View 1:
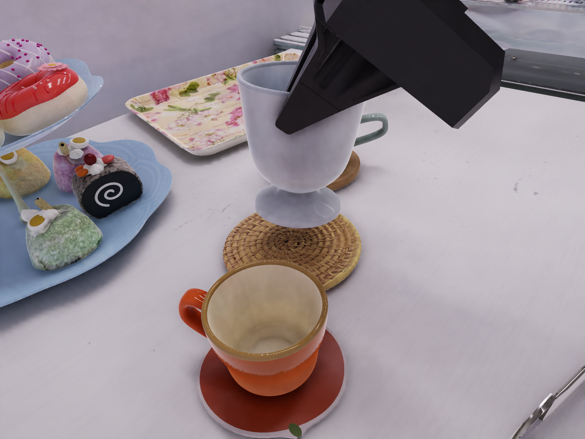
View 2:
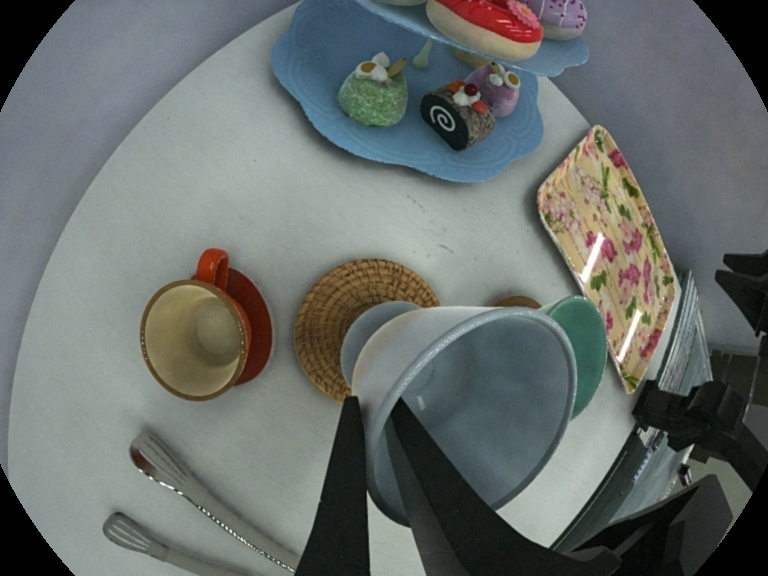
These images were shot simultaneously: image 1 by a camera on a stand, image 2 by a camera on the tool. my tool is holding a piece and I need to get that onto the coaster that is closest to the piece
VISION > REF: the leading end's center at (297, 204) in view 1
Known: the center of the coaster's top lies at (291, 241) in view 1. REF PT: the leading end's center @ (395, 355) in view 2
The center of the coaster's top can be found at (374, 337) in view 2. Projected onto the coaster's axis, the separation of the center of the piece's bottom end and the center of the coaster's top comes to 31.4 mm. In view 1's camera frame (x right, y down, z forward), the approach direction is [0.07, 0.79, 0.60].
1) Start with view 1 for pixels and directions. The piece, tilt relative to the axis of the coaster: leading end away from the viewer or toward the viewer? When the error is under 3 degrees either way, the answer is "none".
Toward
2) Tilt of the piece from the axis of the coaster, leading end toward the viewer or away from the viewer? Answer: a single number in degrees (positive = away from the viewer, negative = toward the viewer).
-5
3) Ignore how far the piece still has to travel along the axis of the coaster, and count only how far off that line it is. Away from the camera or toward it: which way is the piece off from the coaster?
away
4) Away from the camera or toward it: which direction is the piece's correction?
Toward the camera.
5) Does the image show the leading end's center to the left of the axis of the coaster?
No
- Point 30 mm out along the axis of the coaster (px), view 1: (288, 211)
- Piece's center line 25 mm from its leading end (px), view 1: (299, 174)
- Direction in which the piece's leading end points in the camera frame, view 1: [-0.03, 0.84, 0.54]
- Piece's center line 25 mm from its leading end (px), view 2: (411, 369)
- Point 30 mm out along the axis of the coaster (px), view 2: (383, 344)
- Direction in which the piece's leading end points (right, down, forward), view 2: [-0.31, -0.08, 0.95]
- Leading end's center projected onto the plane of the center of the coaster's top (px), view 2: (383, 346)
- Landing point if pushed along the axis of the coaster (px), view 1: (300, 236)
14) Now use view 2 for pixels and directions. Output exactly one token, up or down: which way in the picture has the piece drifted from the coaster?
down
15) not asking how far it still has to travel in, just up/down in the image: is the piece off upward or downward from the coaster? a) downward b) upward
a
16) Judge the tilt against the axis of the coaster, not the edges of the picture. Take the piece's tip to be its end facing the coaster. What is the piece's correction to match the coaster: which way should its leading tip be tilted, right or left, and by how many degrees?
Right, 5 degrees
